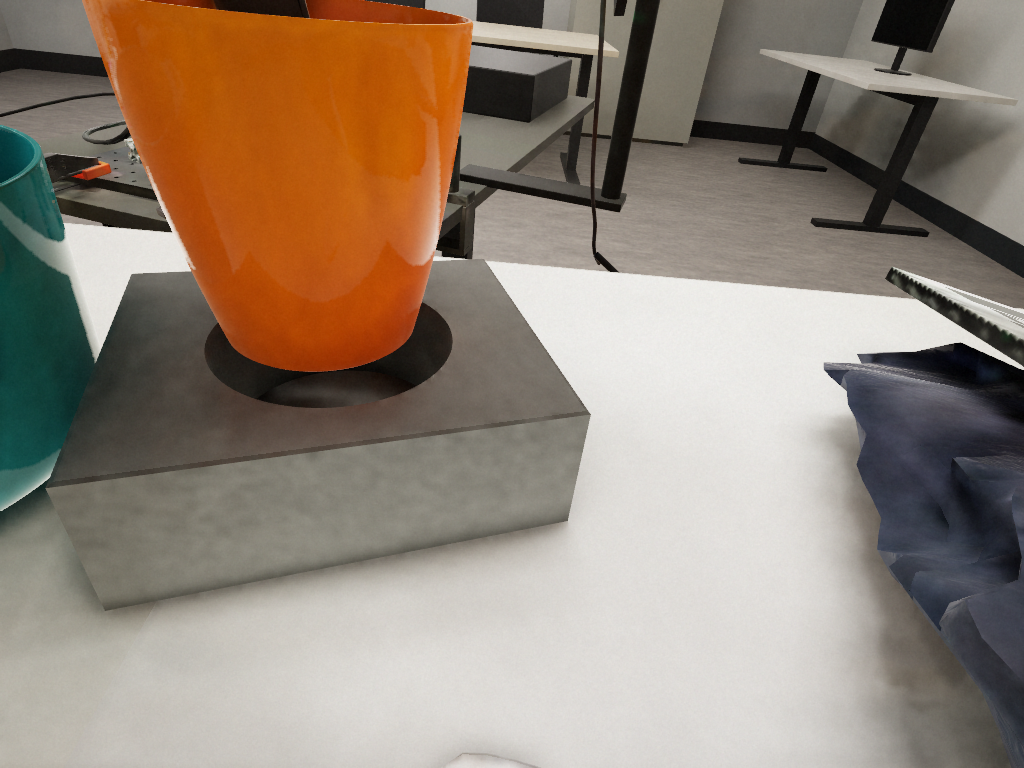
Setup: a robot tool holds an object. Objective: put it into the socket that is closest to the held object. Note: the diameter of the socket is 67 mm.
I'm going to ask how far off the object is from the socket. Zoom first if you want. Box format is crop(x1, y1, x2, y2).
crop(0, 0, 620, 620)
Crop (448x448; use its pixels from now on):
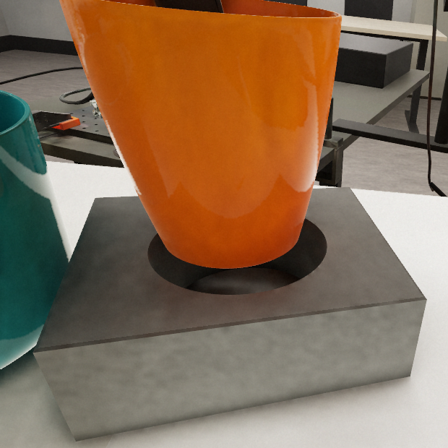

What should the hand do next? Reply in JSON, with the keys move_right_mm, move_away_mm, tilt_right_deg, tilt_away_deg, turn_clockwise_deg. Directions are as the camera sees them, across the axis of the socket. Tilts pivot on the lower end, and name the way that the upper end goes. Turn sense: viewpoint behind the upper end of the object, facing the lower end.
{"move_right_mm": 2.6, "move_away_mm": -4.4, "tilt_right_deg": 0, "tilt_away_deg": 0, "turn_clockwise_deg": 0}

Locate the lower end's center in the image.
(234, 234)

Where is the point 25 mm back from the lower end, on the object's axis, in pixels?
(228, 174)

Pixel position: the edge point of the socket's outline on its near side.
(247, 294)

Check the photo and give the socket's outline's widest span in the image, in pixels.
179

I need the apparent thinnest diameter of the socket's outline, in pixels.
89

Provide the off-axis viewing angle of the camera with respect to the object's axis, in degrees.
60.9

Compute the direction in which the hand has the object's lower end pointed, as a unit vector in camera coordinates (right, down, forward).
[-0.09, 0.82, 0.56]

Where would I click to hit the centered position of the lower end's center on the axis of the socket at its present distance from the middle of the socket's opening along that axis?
(241, 239)

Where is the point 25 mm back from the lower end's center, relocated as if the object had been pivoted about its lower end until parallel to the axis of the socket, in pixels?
(228, 175)

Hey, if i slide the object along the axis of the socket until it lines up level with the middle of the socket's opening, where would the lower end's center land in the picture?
(234, 237)
